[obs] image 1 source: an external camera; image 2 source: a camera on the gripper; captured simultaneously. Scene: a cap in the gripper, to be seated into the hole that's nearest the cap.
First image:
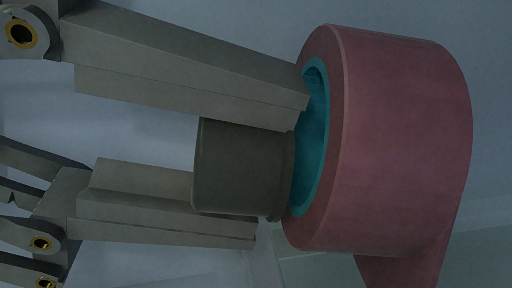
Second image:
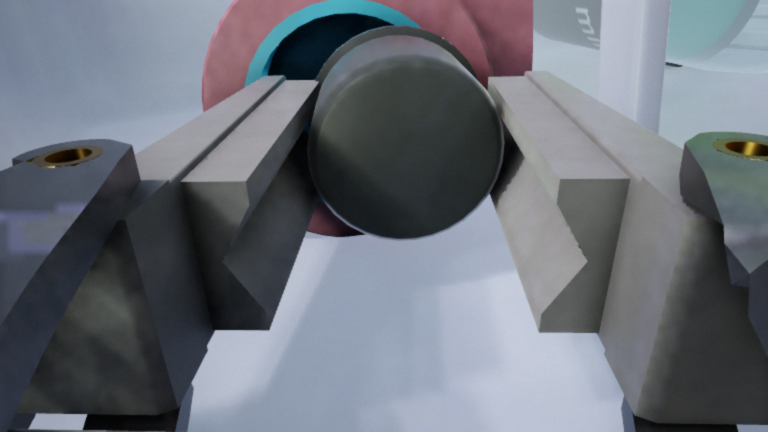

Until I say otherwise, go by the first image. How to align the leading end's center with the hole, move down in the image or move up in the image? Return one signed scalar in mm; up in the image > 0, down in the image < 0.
+8.5

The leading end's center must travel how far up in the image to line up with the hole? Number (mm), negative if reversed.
+8.5

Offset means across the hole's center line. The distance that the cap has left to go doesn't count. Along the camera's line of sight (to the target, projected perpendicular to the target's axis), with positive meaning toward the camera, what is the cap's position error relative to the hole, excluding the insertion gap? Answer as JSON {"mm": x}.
{"mm": -5.4}

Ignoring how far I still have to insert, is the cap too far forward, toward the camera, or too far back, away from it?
It's too far back.

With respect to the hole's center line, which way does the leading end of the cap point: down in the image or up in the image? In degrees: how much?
0 deg
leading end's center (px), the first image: (279, 161)
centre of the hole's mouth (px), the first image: (301, 136)
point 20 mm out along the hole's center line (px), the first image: (235, 129)
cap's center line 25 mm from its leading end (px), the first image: (199, 153)
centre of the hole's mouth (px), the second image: (350, 112)
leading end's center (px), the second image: (396, 116)
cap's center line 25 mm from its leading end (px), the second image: (407, 157)
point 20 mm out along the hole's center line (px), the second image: (349, 141)
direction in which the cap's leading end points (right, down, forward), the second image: [-0.06, -0.46, 0.89]
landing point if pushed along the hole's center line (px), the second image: (394, 110)
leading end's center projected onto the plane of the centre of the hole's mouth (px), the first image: (293, 163)
